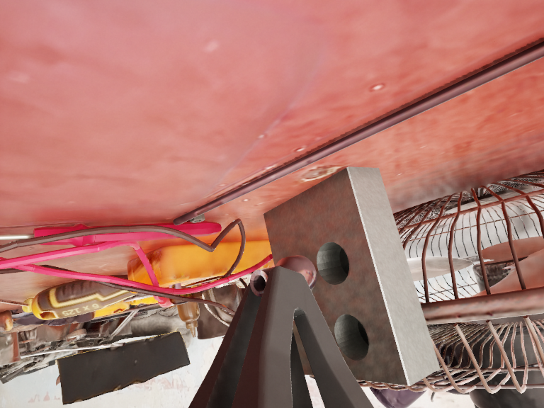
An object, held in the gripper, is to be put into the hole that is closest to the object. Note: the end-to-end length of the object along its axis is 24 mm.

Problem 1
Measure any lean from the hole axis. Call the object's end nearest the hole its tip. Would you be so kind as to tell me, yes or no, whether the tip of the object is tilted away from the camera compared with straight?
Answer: Yes
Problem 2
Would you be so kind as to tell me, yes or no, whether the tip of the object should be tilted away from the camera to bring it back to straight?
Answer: No
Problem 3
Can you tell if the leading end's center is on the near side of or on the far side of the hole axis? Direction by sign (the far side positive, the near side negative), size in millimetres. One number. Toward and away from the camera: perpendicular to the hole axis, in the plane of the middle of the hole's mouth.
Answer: +3.9
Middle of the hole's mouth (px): (332, 263)
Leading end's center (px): (302, 274)
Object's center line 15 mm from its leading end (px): (277, 279)
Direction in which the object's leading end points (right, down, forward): [0.69, 0.01, 0.72]
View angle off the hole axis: 46°
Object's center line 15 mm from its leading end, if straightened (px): (273, 280)
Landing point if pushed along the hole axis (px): (326, 269)
